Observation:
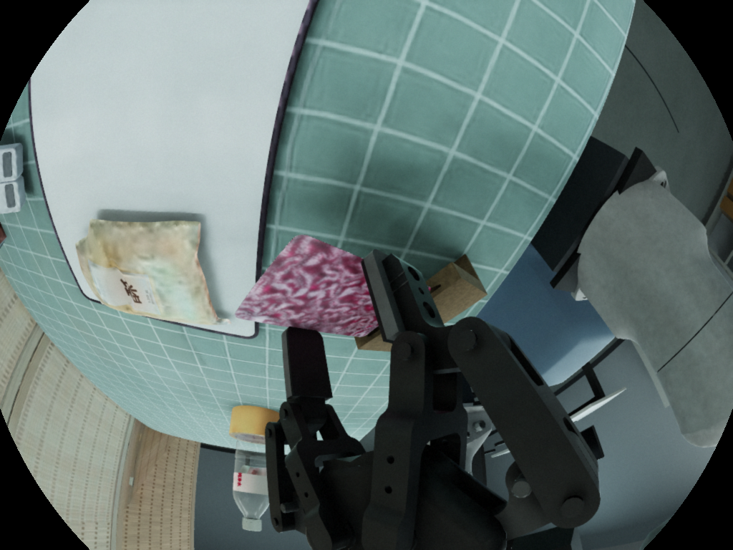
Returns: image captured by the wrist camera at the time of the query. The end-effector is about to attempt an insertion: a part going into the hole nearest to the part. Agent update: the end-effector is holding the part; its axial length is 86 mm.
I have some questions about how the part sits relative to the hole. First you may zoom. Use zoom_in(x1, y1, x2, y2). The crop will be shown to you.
zoom_in(210, 140, 520, 450)
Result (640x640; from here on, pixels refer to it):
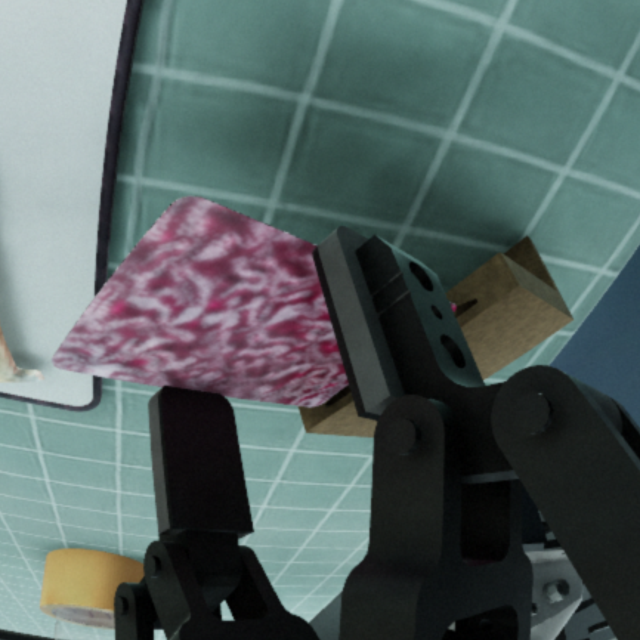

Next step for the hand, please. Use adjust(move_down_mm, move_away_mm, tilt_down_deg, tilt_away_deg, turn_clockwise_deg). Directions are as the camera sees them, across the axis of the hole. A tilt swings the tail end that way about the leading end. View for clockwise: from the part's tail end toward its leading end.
adjust(-2.9, 2.0, 0, 1, 0)

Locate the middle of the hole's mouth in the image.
x=393, y=352

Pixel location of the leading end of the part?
x=383, y=360

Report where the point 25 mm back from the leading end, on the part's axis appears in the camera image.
x=324, y=347

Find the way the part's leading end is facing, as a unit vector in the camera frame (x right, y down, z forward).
[0.67, 0.24, 0.70]

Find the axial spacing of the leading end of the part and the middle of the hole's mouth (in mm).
6.2

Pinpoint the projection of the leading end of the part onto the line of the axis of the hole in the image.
x=380, y=349

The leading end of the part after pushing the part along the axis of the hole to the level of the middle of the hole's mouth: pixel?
x=396, y=363
